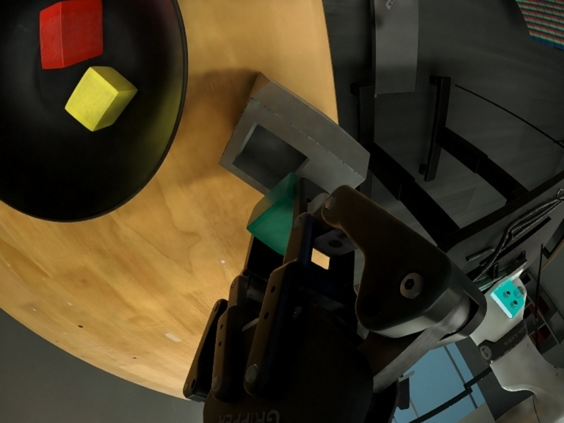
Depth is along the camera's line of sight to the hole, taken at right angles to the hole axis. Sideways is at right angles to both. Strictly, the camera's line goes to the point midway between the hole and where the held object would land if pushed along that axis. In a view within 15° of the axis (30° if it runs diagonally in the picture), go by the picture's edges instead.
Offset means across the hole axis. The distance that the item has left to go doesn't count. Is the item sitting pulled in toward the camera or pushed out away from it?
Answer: Pushed out away from the camera, 16.0 mm.
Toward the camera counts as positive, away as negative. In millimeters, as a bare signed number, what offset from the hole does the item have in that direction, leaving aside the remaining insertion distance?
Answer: -16.0
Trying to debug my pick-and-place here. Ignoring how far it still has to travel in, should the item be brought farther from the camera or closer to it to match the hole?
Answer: Closer
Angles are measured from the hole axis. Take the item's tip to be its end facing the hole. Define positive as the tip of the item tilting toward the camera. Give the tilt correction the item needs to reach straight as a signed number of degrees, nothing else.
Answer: 18
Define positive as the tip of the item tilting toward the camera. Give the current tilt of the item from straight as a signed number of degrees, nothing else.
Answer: -18
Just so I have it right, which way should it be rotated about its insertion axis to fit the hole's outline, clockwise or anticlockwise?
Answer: Anticlockwise
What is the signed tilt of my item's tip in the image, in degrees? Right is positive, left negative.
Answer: -7°
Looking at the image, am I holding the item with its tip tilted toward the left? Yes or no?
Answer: Yes
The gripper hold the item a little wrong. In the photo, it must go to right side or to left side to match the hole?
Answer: Left side
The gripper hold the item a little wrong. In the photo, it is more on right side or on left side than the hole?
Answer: Right side
